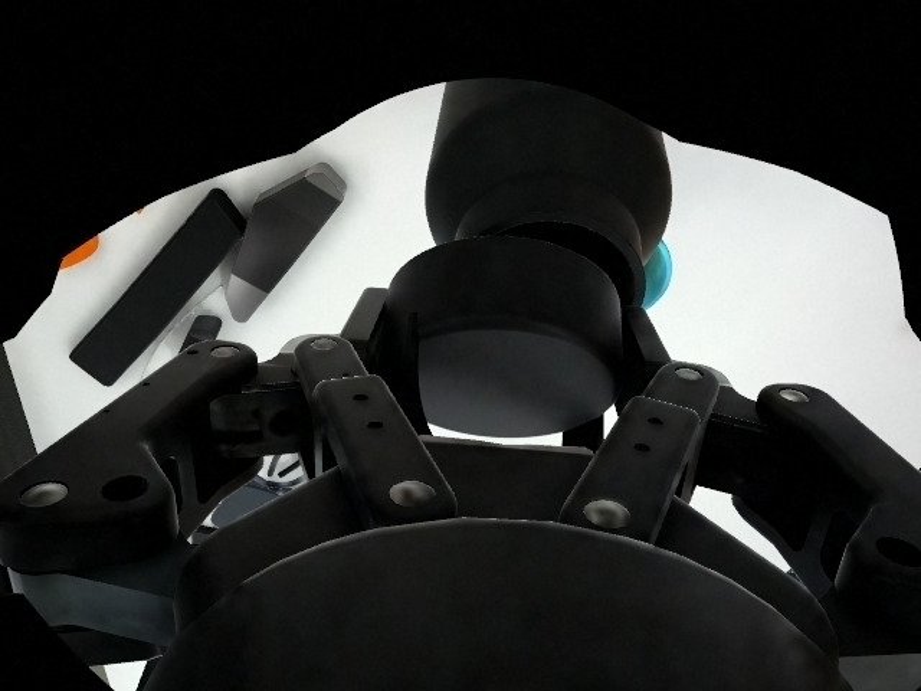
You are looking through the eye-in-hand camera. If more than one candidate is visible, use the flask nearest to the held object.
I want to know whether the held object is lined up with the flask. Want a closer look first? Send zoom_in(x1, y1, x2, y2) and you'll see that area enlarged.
zoom_in(280, 0, 830, 550)
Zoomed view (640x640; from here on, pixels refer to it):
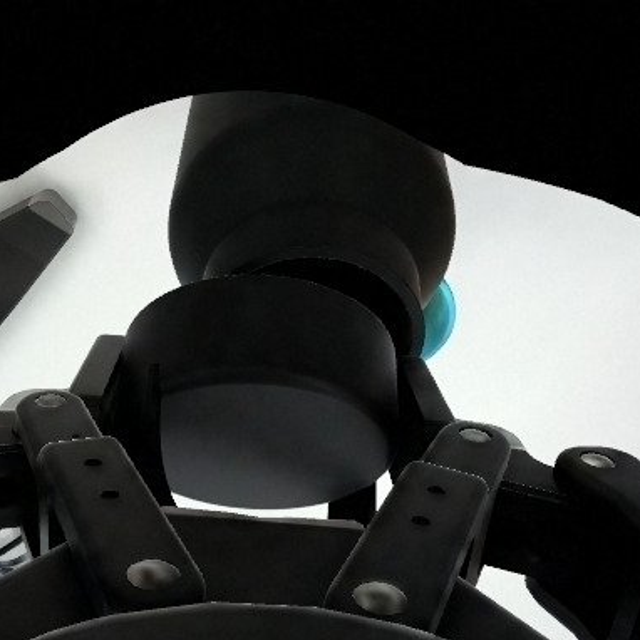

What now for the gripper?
Tilt the held object's tail end 13° towards the camera, pivoting on its leading end. Shift the held object 0.0114 m right and 0.0010 m away from the camera. Then guide it straight on.
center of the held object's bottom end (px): [257, 359]
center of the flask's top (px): [309, 341]
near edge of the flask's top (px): [315, 245]
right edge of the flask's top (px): [425, 344]
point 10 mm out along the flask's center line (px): [309, 371]
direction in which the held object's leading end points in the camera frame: [0.07, -0.85, 0.52]
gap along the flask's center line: 0.0079 m
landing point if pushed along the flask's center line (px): [259, 336]
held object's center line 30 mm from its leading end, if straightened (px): [251, 462]
